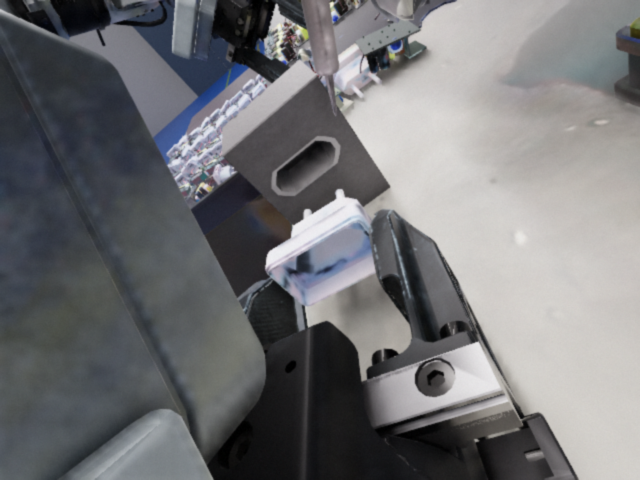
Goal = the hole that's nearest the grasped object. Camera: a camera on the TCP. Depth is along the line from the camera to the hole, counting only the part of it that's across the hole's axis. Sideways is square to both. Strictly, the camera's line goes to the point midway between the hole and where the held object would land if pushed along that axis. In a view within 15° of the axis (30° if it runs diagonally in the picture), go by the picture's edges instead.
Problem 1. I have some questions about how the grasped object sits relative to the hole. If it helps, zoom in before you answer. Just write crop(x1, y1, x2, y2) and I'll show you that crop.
crop(210, 90, 410, 290)
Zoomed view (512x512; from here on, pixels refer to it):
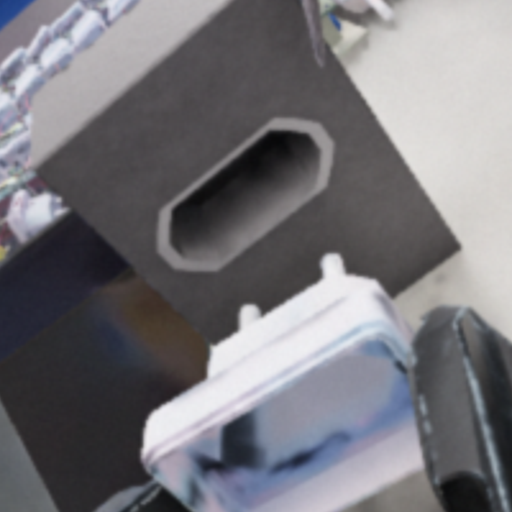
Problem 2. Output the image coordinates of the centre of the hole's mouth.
[244, 198]
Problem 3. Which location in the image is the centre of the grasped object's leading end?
[289, 283]
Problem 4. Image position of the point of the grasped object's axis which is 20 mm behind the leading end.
[295, 343]
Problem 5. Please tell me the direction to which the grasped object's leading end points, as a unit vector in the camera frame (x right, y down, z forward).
[-0.05, -0.61, 0.79]
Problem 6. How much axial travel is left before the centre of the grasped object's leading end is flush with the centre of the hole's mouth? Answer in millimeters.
23.7 mm
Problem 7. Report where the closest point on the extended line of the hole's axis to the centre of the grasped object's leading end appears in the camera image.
[268, 250]
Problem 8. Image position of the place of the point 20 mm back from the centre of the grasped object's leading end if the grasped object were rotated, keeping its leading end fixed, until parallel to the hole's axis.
[316, 339]
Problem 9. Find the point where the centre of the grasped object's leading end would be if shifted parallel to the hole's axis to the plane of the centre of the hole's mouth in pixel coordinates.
[264, 229]
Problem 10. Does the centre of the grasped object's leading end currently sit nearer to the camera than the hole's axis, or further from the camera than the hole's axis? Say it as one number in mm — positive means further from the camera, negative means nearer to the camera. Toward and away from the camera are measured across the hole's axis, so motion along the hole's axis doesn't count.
8.6
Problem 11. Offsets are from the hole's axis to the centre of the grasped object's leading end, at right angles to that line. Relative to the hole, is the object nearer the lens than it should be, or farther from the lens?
Farther
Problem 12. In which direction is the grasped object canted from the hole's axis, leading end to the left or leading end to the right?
Right
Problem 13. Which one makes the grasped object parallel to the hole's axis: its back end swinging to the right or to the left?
Right
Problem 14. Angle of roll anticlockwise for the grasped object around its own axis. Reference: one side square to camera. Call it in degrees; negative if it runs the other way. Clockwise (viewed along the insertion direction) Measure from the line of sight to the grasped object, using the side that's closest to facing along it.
30
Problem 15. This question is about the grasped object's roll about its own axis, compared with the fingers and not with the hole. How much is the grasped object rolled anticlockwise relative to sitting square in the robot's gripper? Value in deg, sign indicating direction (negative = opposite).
1
